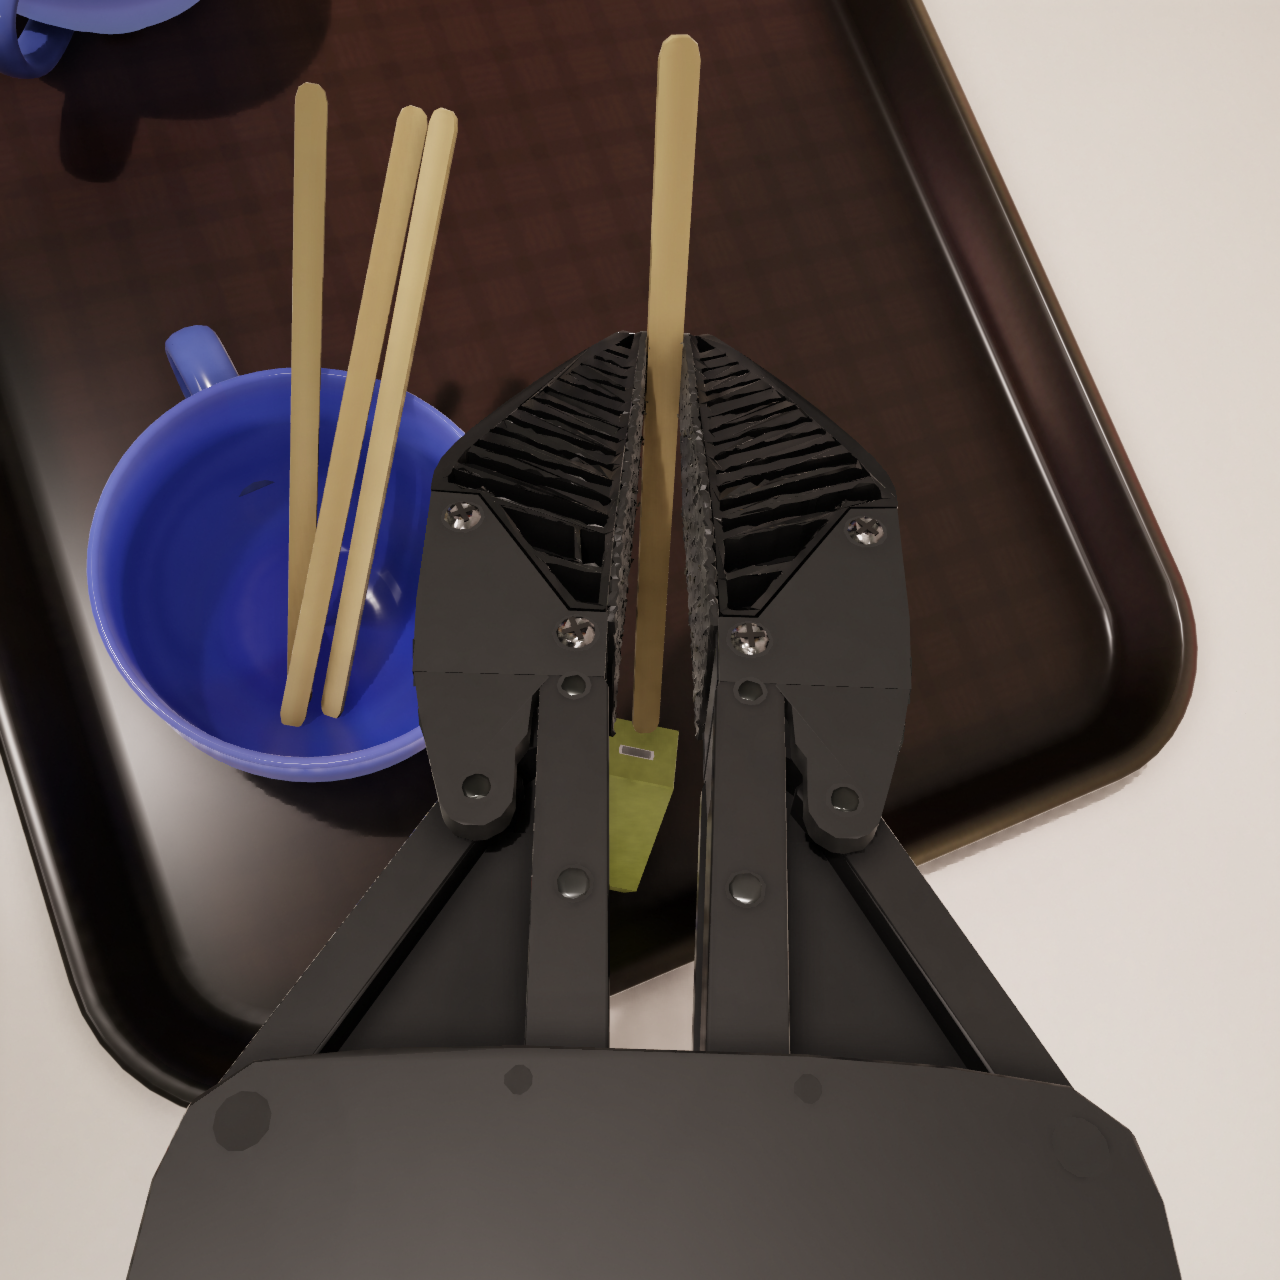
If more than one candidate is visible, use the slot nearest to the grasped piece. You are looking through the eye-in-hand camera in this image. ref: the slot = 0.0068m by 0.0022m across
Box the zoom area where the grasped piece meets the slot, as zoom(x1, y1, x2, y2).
zoom(540, 610, 720, 790)
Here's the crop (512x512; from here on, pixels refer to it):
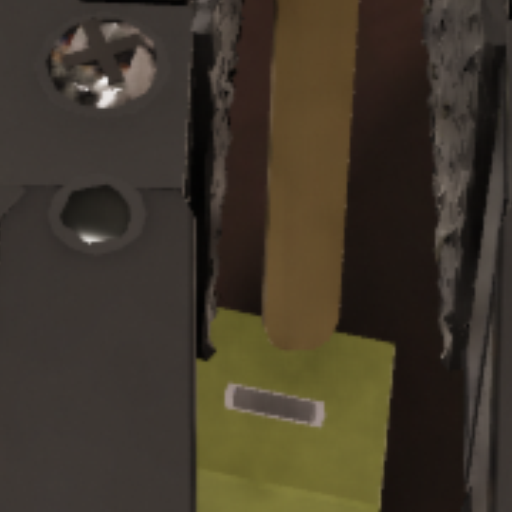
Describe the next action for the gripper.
Swing the grasped piece's back end 10° right, pivoting on its leading end. Twist it 14° clockwise, as seen from its back end. Then slide it straight in.
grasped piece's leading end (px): [299, 344]
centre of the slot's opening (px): [274, 405]
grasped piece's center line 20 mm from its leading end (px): [308, 158]
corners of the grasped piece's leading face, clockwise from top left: [265, 340], [329, 334], [332, 347], [268, 353]
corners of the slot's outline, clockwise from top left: [234, 386], [317, 403], [315, 424], [231, 406]
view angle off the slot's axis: 40°
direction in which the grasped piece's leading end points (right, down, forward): [-0.03, 0.73, 0.68]
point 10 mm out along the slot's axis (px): [300, 324]
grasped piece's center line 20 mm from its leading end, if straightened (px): [354, 170]
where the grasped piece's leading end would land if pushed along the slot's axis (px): [278, 409]
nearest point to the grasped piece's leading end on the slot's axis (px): [295, 340]
